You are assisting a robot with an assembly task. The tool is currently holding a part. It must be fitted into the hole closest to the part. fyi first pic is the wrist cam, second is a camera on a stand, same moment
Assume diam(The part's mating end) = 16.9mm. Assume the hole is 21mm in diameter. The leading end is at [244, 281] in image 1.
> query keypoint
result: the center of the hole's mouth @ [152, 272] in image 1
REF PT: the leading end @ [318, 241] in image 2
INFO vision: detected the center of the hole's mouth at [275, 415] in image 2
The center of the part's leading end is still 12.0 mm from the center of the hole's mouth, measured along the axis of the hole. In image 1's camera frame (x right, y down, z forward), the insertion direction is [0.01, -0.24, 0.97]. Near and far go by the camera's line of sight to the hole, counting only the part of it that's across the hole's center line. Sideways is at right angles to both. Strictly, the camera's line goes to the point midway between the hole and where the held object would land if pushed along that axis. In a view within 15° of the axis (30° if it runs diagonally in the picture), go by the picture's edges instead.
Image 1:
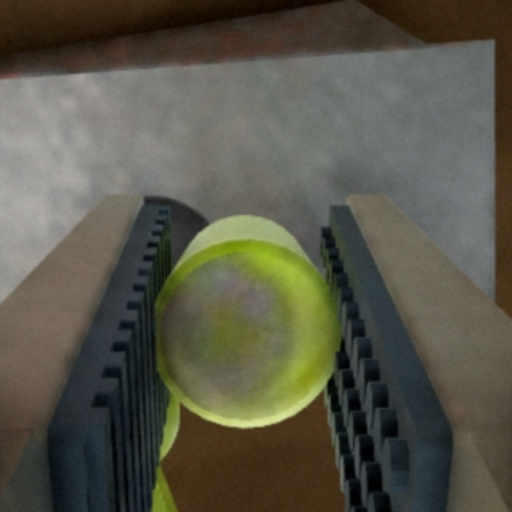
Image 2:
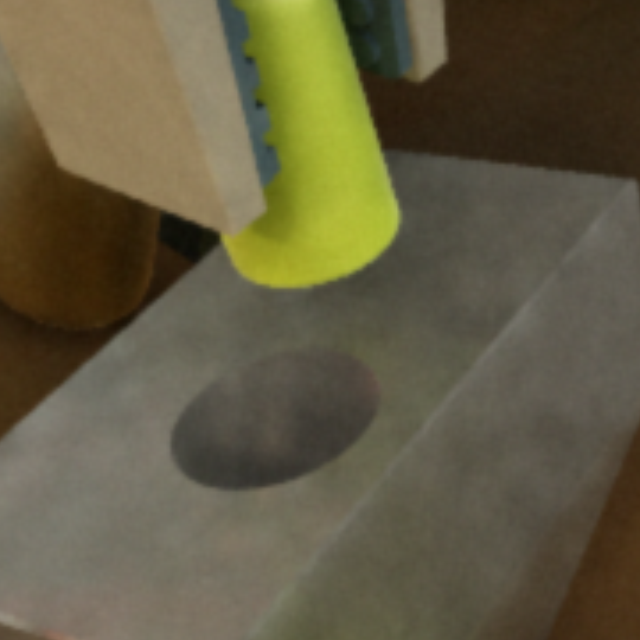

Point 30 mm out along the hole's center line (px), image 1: [127, 305]
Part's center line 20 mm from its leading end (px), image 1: [244, 307]
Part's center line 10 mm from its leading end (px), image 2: [285, 151]
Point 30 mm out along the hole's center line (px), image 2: [159, 144]
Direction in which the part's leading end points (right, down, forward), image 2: [0.16, 0.72, 0.67]
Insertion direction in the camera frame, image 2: [0.16, 0.73, 0.66]
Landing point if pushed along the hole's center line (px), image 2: [353, 338]
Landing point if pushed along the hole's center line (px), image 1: [243, 270]
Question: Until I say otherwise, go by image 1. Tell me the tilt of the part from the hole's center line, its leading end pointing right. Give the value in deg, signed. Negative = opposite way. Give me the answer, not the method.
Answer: 0
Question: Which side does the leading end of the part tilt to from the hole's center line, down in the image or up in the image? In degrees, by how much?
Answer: 1° up
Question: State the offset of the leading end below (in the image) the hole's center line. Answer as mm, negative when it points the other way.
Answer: -0.3
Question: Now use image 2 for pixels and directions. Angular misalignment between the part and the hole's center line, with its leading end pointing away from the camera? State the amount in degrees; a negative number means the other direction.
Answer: 1
